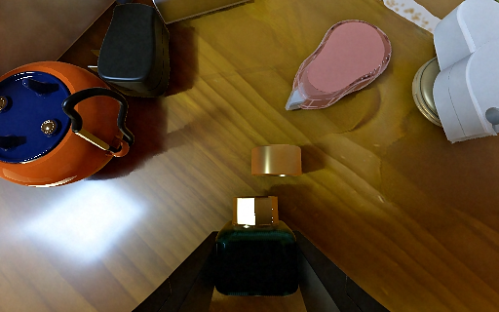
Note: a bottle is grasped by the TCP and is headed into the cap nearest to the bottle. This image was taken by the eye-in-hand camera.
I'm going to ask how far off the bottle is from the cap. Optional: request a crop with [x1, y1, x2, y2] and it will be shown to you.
[140, 132, 320, 312]
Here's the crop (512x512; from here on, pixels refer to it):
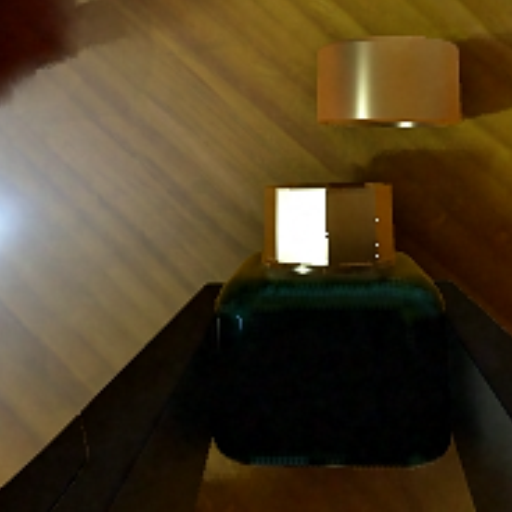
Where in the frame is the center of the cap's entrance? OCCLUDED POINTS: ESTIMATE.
(387, 124)
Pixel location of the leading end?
(327, 184)
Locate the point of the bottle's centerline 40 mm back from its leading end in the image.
(330, 401)
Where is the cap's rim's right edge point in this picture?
(451, 125)
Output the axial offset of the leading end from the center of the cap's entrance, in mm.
12.4 mm
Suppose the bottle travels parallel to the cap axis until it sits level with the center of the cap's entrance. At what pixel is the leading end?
(328, 123)
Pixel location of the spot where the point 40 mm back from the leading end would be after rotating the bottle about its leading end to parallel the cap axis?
(325, 396)
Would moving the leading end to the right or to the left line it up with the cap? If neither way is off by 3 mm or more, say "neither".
Right
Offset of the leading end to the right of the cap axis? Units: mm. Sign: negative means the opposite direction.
-12.5
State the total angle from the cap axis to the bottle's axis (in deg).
3.0 degrees
